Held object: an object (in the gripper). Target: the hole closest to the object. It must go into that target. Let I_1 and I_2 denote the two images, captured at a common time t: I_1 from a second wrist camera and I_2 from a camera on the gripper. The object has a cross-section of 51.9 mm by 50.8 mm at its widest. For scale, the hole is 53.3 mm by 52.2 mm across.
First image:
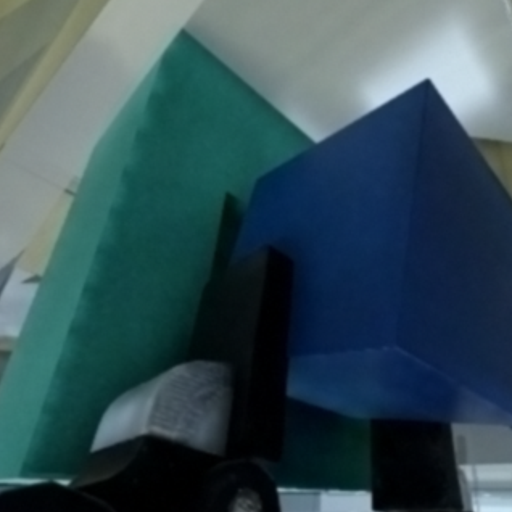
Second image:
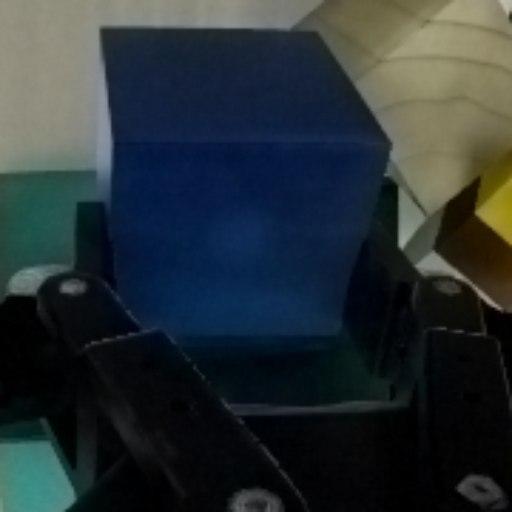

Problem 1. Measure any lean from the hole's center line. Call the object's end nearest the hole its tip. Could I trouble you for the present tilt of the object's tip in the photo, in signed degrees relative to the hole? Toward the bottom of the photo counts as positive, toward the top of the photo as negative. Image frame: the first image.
-6°
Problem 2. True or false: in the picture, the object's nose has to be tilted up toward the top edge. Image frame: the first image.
False
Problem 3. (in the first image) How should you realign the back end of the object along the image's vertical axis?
Tilt it up
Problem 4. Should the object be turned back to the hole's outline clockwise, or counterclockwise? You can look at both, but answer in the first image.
counterclockwise
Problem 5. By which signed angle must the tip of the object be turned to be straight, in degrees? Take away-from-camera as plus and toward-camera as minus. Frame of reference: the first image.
-5°
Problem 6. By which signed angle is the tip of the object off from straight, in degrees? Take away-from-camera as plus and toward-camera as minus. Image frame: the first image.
+5°
